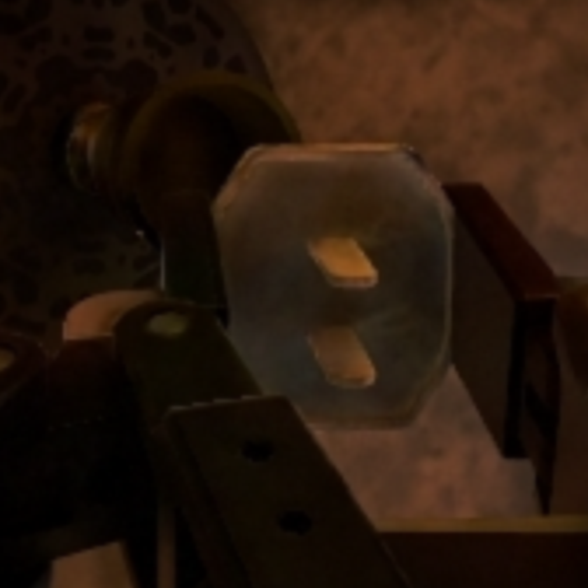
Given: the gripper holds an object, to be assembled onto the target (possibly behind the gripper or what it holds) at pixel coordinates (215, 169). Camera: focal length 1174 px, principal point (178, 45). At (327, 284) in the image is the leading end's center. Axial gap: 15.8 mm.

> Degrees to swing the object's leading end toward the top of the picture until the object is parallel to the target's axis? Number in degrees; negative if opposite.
-13

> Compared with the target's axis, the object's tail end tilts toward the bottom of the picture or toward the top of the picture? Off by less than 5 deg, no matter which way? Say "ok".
down

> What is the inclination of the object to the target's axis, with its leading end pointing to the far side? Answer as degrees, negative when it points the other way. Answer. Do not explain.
13

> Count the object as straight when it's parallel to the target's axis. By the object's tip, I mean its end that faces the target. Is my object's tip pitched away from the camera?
Yes.

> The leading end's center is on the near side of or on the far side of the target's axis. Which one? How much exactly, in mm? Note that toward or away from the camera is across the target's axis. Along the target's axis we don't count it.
far side, 14 mm

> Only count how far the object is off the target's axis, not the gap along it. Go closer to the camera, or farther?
Closer.

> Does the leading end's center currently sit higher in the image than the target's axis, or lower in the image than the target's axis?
lower

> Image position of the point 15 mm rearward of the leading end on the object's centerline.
(348, 321)

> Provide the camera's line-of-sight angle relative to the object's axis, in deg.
20 deg

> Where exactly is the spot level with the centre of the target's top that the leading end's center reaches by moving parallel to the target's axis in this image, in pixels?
(282, 269)
